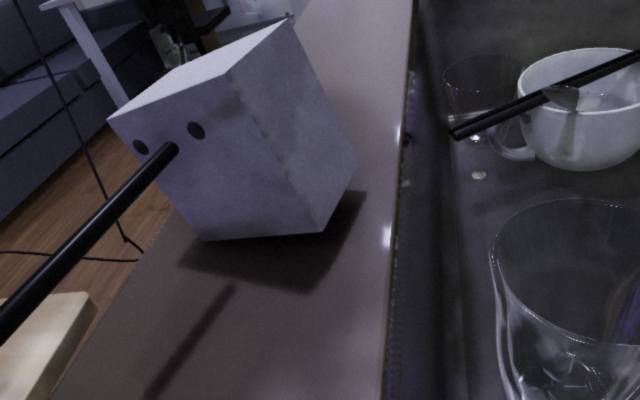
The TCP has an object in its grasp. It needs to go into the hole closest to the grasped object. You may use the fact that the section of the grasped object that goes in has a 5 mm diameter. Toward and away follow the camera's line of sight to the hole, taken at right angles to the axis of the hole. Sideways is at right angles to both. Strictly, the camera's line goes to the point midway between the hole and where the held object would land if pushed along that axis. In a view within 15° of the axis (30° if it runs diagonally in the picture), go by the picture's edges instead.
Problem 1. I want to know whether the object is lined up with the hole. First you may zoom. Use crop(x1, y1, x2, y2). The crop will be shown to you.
crop(90, 100, 220, 230)
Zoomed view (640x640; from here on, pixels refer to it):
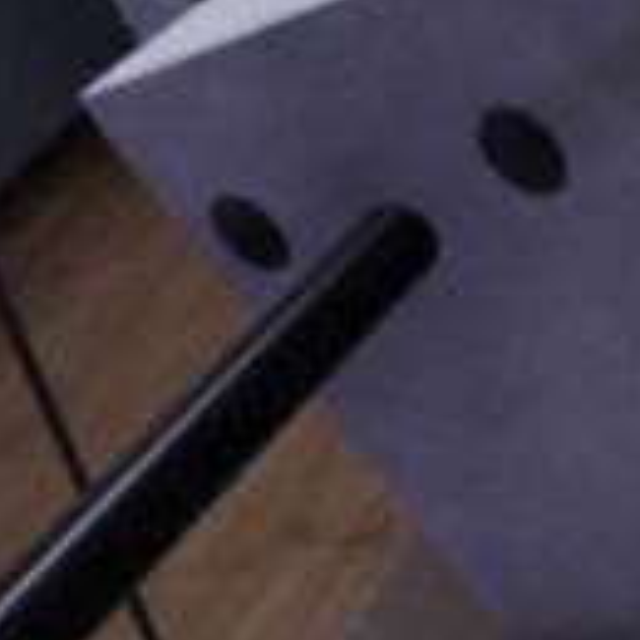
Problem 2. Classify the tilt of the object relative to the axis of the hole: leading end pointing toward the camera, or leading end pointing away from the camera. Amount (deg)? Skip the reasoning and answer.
toward, 5°
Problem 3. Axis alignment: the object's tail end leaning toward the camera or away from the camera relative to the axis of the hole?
away
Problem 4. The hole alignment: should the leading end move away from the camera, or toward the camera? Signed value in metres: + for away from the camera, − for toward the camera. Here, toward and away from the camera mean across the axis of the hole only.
-0.006
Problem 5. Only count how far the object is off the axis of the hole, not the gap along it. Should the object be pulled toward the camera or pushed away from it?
pulled
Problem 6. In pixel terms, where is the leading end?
(412, 225)
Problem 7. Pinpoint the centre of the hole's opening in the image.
(521, 151)
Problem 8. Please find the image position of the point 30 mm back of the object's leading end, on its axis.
(35, 618)
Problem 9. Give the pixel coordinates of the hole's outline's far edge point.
(497, 174)
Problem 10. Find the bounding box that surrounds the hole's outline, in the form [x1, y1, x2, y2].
[476, 106, 567, 195]
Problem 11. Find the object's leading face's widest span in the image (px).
85 px
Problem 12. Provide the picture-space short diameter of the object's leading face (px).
42 px
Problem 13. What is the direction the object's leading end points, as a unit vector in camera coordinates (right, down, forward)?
[0.40, -0.70, 0.59]
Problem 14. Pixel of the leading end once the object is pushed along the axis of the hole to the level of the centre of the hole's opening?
(460, 180)
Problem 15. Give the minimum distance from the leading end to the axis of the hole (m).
0.006 m
